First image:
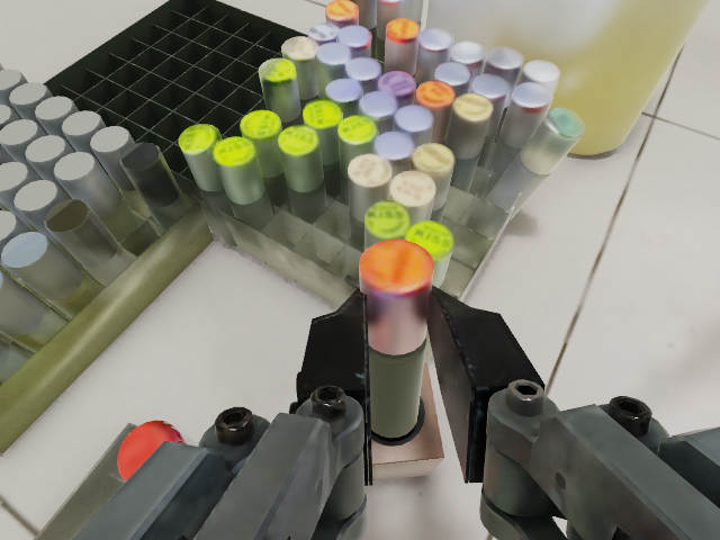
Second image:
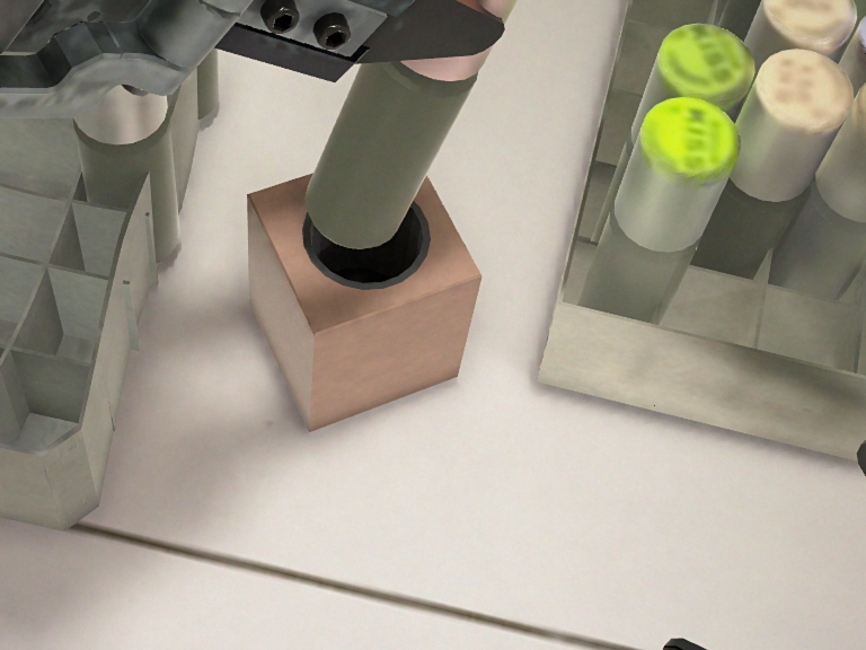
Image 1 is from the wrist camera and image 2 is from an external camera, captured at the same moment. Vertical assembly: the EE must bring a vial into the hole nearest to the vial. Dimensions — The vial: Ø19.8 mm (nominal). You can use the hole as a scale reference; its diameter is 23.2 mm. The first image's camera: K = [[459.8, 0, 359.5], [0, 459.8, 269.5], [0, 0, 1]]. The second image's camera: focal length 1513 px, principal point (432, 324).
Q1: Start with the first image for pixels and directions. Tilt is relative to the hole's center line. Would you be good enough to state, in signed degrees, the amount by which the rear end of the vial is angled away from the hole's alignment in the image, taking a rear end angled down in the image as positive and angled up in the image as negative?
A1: -15°

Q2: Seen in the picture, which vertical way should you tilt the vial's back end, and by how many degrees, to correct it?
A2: Down, 15°

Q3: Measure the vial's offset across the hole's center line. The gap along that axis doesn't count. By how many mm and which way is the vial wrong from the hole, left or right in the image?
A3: 1 mm left

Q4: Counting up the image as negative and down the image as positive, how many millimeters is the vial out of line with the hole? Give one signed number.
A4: +4 mm

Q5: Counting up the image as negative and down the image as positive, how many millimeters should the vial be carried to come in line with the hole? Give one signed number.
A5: -4 mm

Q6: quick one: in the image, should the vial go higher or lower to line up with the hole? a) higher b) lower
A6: a
